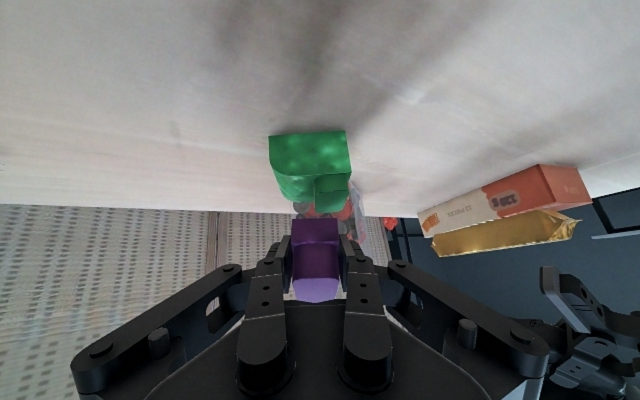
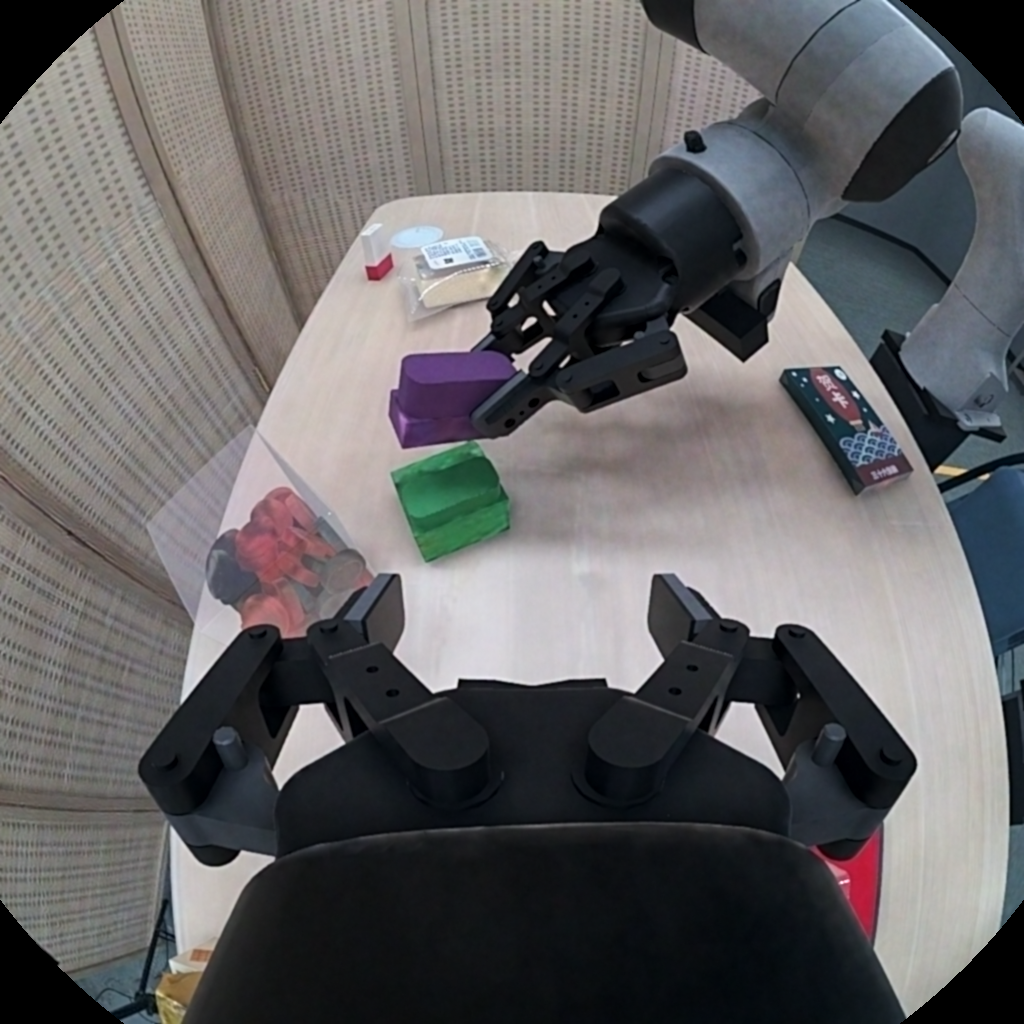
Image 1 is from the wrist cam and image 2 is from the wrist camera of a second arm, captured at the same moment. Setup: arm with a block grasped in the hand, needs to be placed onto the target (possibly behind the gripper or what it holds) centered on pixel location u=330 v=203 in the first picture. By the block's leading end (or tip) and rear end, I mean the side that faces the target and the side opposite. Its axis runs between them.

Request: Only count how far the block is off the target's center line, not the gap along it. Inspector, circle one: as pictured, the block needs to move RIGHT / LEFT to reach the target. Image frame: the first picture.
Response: Right

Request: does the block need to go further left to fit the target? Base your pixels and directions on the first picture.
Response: no

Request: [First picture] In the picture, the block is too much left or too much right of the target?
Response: Too much left

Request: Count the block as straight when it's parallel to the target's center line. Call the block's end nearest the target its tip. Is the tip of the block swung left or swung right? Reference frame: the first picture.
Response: It's swung right.

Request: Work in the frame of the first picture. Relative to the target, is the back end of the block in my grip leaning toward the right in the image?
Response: No

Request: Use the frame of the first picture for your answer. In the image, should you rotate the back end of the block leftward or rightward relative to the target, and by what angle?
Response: Rightward, 3°

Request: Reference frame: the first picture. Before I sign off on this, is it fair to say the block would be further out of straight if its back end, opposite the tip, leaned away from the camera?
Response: No

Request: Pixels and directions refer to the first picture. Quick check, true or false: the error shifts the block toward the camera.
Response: True

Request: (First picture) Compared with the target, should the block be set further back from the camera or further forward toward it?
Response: Further back

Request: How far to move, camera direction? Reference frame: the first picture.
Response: 10.8 mm away from the camera.
